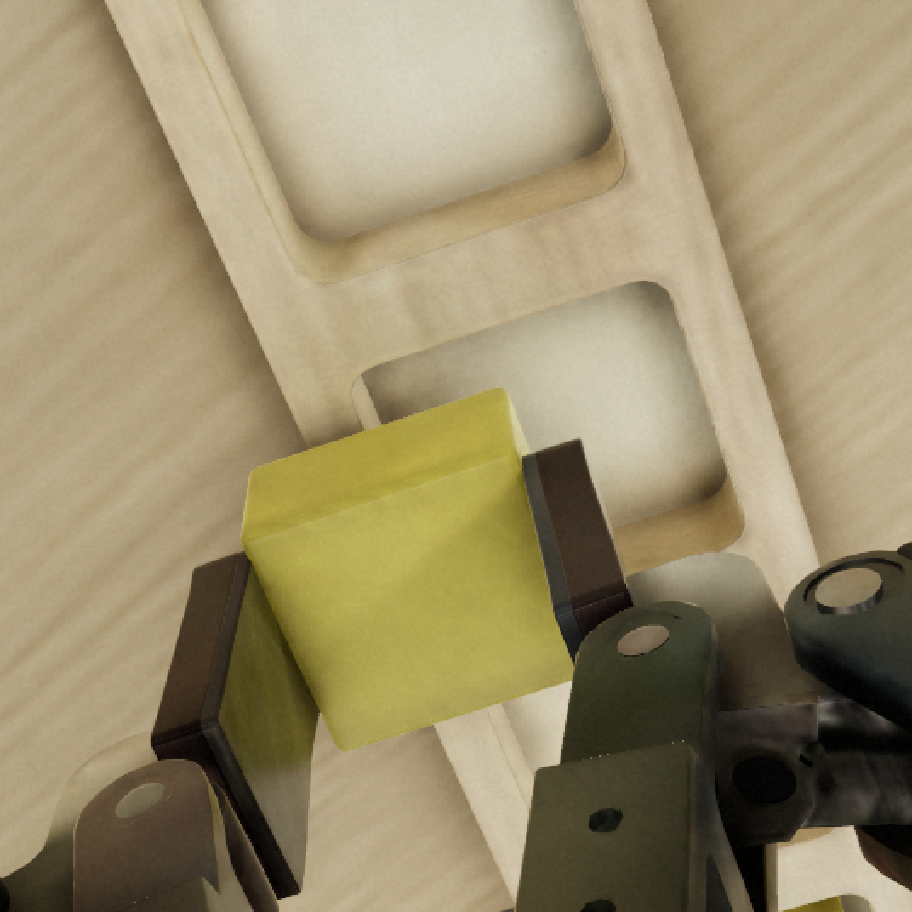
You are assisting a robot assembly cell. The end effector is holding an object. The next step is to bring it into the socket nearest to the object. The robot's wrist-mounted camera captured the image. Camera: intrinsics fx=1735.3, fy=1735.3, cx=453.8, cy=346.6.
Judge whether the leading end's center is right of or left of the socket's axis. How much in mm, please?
left, 16.7 mm
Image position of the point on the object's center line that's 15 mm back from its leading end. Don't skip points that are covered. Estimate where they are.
(422, 601)
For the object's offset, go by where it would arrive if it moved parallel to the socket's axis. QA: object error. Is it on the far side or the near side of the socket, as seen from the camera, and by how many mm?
Far side, 5.0 mm
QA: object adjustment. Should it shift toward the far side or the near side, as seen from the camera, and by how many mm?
Near side, 5.0 mm
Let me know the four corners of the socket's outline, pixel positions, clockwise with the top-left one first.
(340, 377), (666, 271), (752, 541), (450, 633)
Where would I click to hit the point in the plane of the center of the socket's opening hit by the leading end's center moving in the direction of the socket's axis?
(419, 511)
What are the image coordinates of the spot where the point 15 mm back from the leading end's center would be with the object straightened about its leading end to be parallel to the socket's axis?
(423, 607)
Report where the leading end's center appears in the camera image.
(420, 533)
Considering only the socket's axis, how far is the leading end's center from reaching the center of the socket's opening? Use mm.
4.9 mm
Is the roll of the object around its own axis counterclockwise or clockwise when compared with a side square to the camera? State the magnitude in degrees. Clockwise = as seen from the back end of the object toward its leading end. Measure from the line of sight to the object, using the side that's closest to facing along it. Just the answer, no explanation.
counterclockwise, 18 deg
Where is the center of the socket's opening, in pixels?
(552, 462)
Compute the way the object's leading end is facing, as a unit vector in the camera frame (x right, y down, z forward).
[-0.04, -0.41, 0.91]
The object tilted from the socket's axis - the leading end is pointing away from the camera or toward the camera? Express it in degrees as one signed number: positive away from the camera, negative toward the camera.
3
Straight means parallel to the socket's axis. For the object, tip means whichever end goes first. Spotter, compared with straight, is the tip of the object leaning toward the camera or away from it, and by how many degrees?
Away from the camera, 3°
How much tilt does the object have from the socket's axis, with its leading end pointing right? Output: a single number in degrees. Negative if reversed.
0
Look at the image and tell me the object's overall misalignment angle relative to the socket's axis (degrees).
3 deg
